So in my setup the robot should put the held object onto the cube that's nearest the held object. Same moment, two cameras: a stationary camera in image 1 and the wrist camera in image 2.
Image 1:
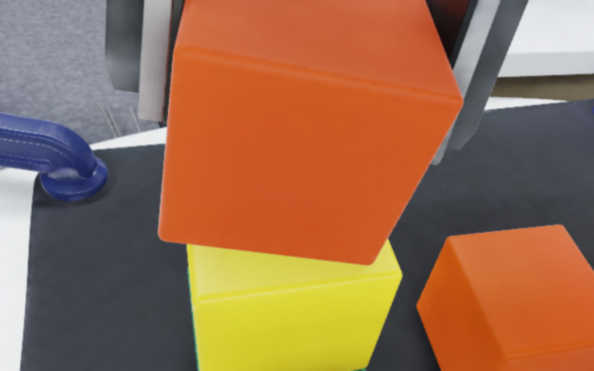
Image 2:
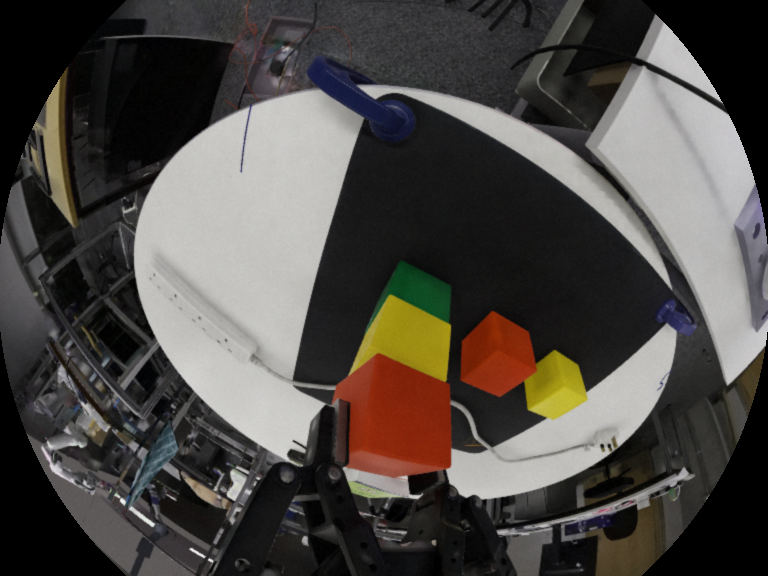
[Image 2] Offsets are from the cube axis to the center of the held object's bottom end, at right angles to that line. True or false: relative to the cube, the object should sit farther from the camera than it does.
True

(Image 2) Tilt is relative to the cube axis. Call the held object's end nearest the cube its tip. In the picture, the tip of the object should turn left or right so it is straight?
right

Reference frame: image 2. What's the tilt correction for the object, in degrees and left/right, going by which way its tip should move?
8° right

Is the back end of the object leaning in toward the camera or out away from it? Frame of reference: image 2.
away

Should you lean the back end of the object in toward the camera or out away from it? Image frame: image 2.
toward

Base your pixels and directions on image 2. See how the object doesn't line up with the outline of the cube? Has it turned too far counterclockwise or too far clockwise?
clockwise

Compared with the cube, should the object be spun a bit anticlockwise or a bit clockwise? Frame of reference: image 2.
anticlockwise
